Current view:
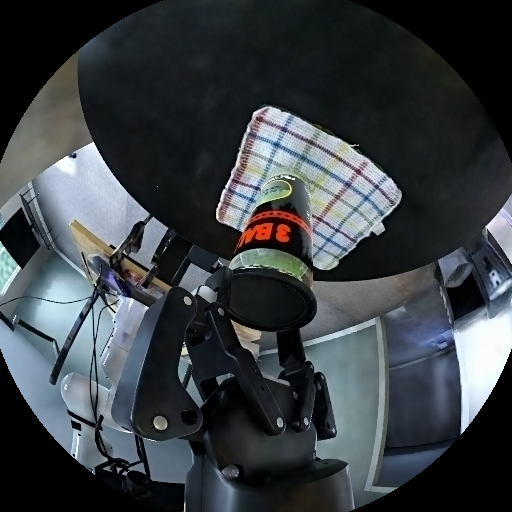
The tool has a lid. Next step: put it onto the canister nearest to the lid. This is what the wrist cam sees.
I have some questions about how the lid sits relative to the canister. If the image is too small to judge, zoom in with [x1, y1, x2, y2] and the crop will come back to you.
[190, 190, 370, 370]
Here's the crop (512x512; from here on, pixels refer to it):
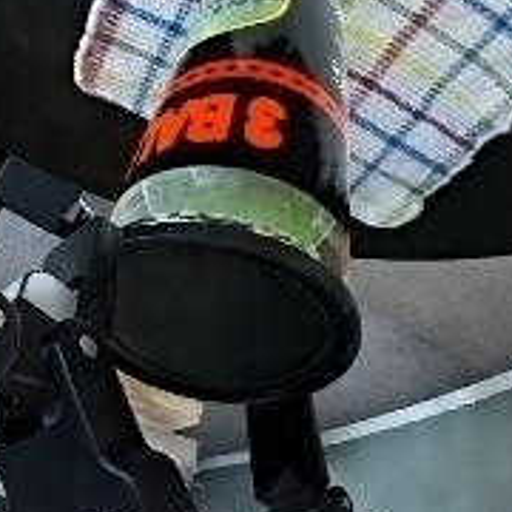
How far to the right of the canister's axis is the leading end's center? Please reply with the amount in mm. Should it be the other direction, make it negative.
0
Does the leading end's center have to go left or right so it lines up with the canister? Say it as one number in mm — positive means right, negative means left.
0
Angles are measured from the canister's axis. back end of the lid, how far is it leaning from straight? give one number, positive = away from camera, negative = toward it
-4°
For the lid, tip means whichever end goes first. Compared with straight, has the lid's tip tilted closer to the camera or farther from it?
Farther from the camera.
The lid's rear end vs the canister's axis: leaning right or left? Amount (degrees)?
0°
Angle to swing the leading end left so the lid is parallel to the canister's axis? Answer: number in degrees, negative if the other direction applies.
0
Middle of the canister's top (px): (215, 309)
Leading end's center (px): (211, 323)
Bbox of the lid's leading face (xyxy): [69, 218, 361, 391]
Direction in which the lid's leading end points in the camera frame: [0.20, -0.66, 0.72]
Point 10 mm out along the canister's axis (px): (208, 340)
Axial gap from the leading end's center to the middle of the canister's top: 5 mm
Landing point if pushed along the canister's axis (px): (214, 308)
